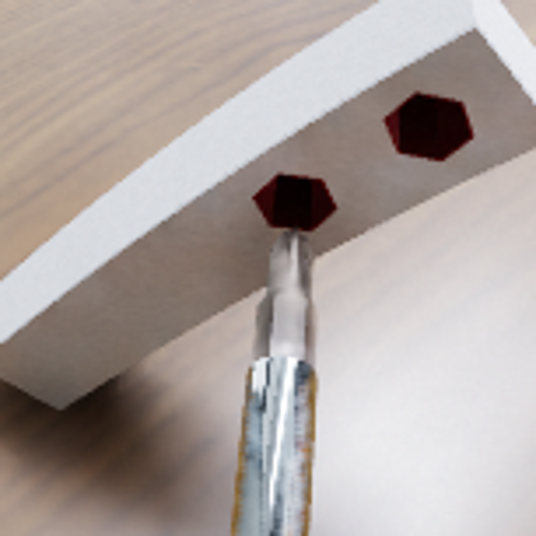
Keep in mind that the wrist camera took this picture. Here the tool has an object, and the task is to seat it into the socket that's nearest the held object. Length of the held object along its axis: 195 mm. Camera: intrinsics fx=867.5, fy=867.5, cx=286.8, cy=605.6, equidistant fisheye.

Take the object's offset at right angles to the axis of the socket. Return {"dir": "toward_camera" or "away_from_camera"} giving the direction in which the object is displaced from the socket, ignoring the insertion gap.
{"dir": "away_from_camera"}
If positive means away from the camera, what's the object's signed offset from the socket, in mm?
+2.1 mm
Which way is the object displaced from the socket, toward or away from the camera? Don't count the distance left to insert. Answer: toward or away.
away
